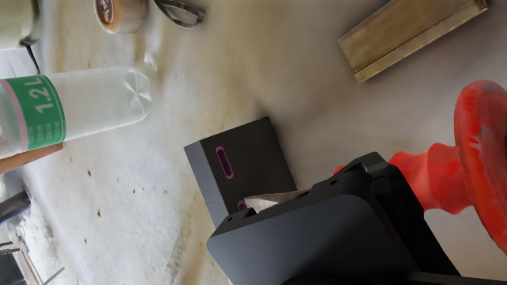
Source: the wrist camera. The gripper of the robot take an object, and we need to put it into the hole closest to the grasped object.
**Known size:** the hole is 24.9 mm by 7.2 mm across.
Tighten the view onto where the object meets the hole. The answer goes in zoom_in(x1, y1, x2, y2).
zoom_in(200, 150, 300, 250)
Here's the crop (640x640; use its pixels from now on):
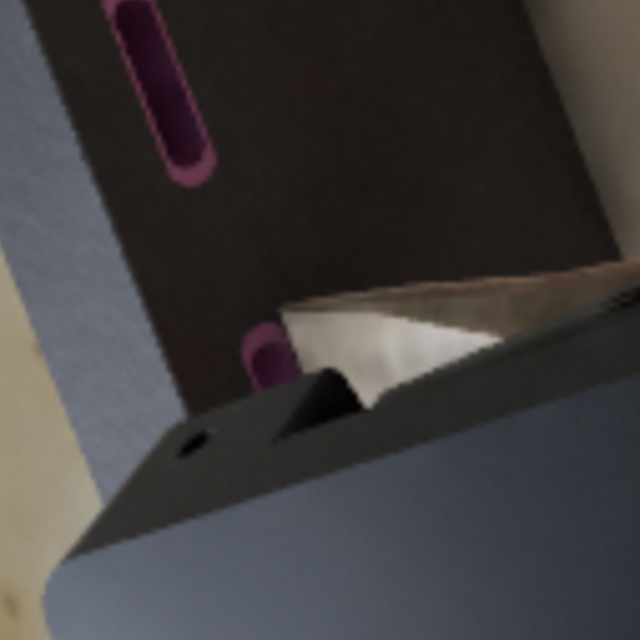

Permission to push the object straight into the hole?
Not yet. Swing the object's tail end 7° away from the camera, pivoting on its leading end. Move the object 5 mm down in the image and 1 mm away from the camera. Then push it straight in.

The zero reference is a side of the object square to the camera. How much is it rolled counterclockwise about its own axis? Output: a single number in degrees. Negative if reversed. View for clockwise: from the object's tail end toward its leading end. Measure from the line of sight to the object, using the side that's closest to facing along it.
17
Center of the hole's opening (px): (296, 426)
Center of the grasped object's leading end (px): (312, 386)
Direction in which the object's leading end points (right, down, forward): [-0.58, 0.25, 0.78]
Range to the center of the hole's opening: 29.8 cm
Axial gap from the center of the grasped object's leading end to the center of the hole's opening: 5 mm
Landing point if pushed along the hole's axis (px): (289, 390)
